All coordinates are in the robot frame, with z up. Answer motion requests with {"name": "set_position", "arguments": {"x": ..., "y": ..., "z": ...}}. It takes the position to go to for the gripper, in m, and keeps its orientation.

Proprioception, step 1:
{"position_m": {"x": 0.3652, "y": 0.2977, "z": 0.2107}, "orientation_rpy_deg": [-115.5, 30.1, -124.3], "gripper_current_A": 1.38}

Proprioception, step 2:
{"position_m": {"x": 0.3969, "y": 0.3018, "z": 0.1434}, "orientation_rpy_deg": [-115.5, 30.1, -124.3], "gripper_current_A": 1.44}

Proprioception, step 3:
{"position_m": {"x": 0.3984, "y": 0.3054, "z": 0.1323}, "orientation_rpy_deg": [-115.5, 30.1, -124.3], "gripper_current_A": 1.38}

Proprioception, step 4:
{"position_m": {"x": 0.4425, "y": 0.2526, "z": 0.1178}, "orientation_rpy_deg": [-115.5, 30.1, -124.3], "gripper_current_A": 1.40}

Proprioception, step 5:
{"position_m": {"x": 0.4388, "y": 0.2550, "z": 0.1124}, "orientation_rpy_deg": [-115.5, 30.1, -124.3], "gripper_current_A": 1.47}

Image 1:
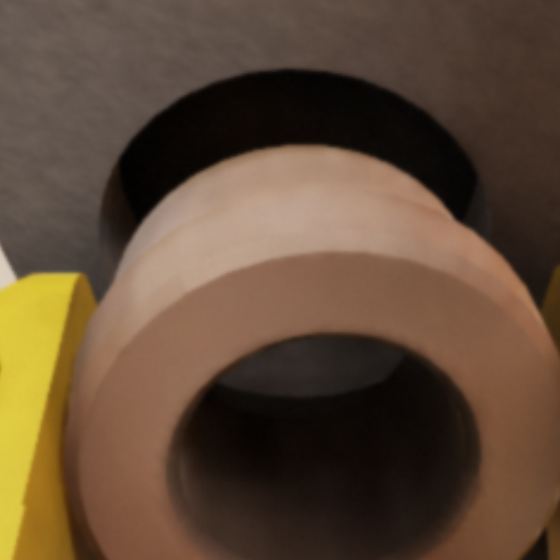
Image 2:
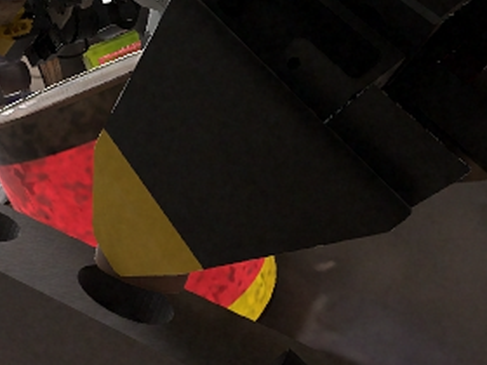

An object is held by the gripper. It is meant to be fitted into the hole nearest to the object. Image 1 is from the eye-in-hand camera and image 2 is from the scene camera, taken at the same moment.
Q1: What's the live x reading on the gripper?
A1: 0.4388 m
